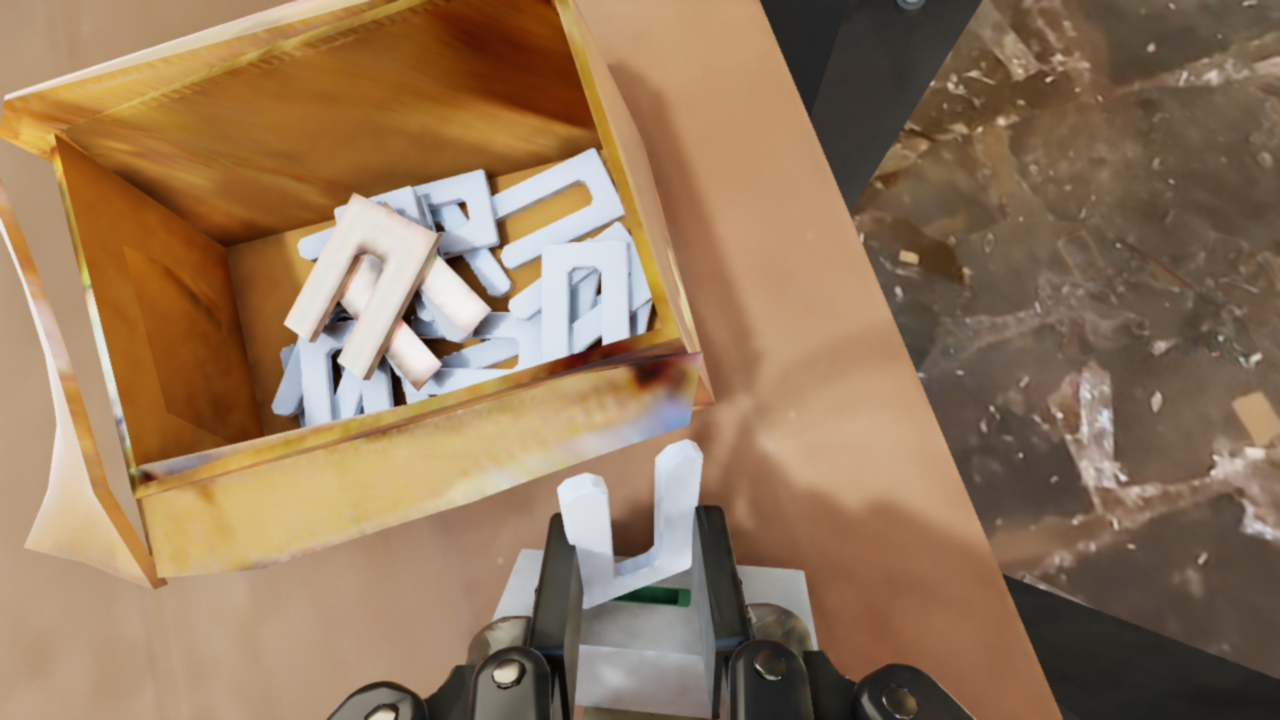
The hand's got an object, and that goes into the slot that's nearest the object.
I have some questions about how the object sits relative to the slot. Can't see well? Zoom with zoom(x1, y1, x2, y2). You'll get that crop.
zoom(480, 330, 870, 720)
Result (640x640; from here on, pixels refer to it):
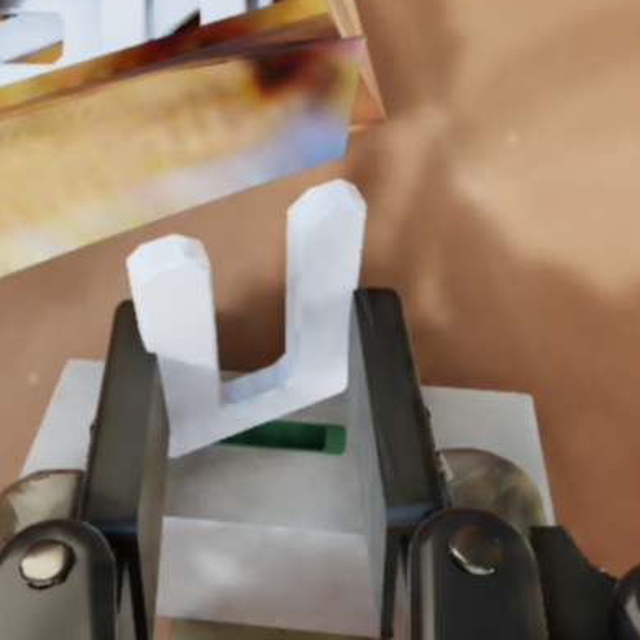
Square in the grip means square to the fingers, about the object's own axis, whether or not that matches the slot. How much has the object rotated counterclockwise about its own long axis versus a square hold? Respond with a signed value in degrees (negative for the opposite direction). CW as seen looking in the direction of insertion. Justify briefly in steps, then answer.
Across its leading end, its midline runs from (163, 448) to (342, 378)
Square in the fingers, that would run from (159, 415) to (351, 410)
So it's rolled about 21° counterclockwise
Answer: 21
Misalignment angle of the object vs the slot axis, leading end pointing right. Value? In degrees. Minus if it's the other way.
1
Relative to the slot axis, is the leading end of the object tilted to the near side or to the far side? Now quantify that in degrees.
19° to the far side
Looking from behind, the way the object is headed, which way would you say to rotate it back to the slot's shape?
Clockwise.
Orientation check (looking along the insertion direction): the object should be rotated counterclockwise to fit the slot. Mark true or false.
False
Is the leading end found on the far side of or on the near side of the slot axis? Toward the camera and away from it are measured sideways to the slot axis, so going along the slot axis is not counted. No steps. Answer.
near side
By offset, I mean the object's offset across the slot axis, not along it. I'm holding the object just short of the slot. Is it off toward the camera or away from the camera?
It's off toward the camera.
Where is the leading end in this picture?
(255, 412)
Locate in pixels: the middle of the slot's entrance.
(233, 430)
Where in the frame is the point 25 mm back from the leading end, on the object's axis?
(252, 330)
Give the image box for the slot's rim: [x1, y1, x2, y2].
[139, 411, 326, 451]
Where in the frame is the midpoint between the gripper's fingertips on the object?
(258, 341)
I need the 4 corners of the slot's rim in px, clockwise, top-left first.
(146, 411), (326, 426), (325, 451), (139, 435)
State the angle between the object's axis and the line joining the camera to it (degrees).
25
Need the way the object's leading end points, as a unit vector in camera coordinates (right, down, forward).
[0.01, 0.72, 0.70]
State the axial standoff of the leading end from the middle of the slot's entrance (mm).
10.1
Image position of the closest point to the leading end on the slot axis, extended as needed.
(232, 384)
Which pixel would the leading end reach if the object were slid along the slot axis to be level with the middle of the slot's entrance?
(256, 459)
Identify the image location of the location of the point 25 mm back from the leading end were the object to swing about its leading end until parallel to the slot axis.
(253, 284)
